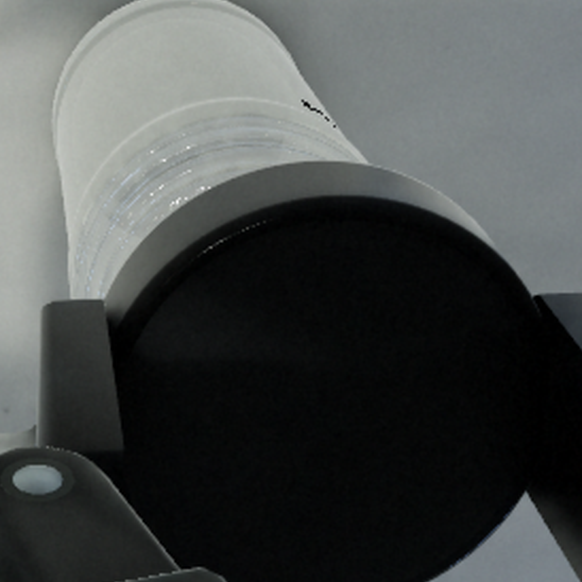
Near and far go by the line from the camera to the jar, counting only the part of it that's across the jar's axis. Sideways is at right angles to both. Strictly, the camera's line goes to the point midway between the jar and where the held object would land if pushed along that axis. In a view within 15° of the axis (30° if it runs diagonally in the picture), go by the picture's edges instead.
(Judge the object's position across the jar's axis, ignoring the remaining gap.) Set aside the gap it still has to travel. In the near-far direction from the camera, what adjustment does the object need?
Move it farther from the camera.
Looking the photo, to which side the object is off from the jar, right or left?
Right
